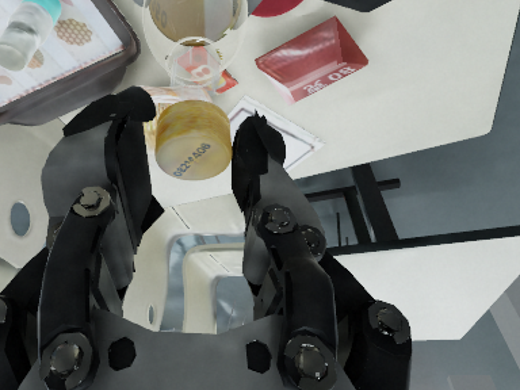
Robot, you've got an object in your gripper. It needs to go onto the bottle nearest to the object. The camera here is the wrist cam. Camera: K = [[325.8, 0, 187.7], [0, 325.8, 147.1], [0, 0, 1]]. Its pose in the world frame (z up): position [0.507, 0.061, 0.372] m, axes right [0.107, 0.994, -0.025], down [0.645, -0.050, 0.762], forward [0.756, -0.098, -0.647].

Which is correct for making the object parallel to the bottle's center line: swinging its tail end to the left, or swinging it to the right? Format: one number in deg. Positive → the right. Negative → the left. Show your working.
Leading end at [193, 126]
10 mm back along its center line: [193, 145]
If it were straight, that would be at [192, 145]
The difference has a component of 0.5 px to the right
At about 2.64 px/mm, that's 0.5 / 2.64 = 0.2 mm
Its tail end leans asin(0.2 / 10) = 1° that way, so its leading end points to the left
Answer: -1

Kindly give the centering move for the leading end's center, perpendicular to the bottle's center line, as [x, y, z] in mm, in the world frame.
[4.4, -0.1, 0.0]

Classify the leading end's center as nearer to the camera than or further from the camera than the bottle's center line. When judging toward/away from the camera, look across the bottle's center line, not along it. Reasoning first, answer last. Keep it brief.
Leading end at [193, 126], bottle at [194, 83]
Gap along the axis ≈ 32.5 mm
Pushed straight on, it lands at [194, 76]
Its miss has a component of 7.6 px nearer to the camera
Scale that way ≈ 1.72 px/mm
Offset = 7.6 / 1.72 = 4.4 mm
Answer: nearer

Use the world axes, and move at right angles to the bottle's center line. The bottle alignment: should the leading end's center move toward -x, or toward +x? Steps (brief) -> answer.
Move to the right ≈ 0.3 mm, along [0.11, 0.99, 0.00]
Move further from the camera ≈ 4.4 mm, along [0.99, -0.11, 0.00]
x: 0.3 × 0.11 + 4.4 × 0.99 = 4.4 mm
Answer: +x

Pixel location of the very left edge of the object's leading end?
[156, 126]

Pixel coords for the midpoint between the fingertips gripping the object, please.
[193, 129]

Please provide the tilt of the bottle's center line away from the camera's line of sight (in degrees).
39°

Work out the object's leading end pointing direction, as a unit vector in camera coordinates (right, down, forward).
[0.01, -0.76, 0.65]

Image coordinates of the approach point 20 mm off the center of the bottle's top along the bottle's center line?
[194, 113]

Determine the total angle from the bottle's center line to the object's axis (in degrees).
1°
